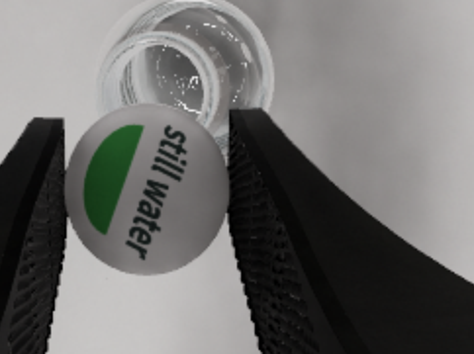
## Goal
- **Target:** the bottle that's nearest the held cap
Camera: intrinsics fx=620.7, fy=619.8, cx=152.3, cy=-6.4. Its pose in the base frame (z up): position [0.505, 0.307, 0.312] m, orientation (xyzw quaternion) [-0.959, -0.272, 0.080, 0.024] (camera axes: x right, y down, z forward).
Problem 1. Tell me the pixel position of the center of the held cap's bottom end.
(147, 180)
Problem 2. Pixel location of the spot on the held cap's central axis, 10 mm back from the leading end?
(147, 186)
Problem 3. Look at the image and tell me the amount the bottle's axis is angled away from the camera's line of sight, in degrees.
8.9°
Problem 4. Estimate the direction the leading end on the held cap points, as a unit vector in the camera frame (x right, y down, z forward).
[-0.01, 0.18, 0.98]
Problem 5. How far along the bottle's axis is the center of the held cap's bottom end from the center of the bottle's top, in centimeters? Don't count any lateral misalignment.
Can't tell exactly when looking along the axis: probably 0 to 0.9 cm. A look from the side would help.
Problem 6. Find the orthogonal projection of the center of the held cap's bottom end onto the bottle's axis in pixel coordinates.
(148, 96)
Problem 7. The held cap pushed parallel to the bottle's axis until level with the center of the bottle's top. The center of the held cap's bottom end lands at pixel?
(151, 174)
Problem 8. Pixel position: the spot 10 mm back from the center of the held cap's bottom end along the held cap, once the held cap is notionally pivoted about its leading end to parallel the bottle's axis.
(139, 191)
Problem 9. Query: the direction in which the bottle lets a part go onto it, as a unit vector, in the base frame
[0.00, 0.00, -1.00]
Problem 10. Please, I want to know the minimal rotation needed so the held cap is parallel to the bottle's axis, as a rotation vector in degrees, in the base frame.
[9, -4, 0]
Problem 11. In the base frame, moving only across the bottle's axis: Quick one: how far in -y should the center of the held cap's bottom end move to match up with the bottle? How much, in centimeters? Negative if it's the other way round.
-1.5
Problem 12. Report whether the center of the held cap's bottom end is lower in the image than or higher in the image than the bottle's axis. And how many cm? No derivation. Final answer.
lower, 1.7 cm
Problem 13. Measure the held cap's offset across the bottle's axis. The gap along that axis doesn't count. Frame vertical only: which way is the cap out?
Toward the bottom
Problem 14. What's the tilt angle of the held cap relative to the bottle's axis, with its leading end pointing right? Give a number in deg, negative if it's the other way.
-8.3
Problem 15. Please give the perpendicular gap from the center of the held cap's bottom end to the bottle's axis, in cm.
1.7 cm
